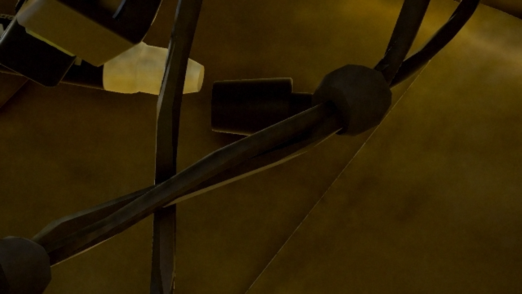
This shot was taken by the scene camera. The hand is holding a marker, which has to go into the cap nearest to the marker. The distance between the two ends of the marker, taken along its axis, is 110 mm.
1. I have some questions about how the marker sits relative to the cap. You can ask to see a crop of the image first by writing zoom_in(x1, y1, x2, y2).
zoom_in(70, 0, 260, 190)
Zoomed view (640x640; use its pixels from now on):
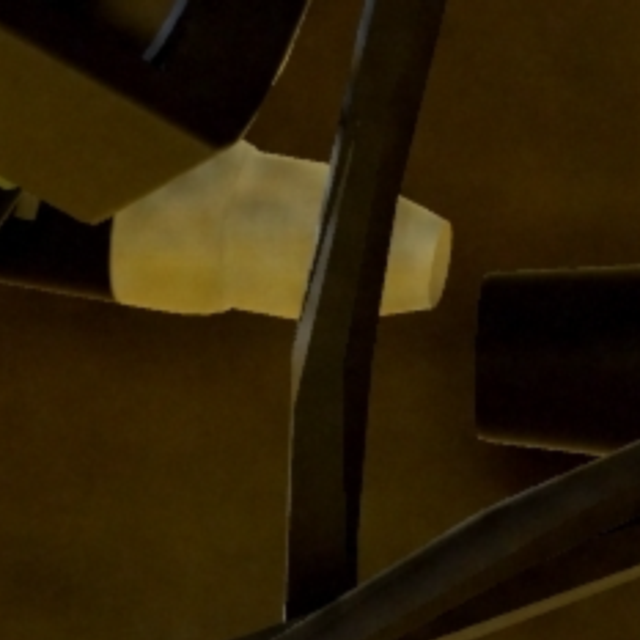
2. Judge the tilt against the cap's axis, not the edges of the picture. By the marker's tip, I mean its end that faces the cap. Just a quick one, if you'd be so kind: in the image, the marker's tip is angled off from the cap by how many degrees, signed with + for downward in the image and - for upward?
+8°
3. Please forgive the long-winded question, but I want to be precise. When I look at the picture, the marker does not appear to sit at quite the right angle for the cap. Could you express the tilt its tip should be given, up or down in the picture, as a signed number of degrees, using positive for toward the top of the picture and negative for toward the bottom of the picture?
+8°
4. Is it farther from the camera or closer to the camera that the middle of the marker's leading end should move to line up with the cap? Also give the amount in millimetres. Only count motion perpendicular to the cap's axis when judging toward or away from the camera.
Can't tell exactly from this view: somewhere between 8.0 mm closer and 7.0 mm farther. I'd look again from closer, or from another side.
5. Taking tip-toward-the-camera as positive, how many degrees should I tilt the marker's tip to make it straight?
-6 degrees
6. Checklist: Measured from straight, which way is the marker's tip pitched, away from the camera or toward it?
The tip is pitched 6° toward the camera.
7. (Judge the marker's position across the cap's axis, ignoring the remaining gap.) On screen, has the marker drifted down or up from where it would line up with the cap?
Up
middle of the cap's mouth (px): [484, 356]
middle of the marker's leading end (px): [440, 264]
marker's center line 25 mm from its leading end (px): [174, 217]
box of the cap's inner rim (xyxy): [477, 276, 490, 436]
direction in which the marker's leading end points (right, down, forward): [0.97, 0.18, -0.15]
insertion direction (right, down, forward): [1.00, 0.04, -0.05]
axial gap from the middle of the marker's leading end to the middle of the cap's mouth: 4.3 mm
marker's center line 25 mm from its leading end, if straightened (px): [165, 254]
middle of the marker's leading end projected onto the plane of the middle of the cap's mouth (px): [487, 266]
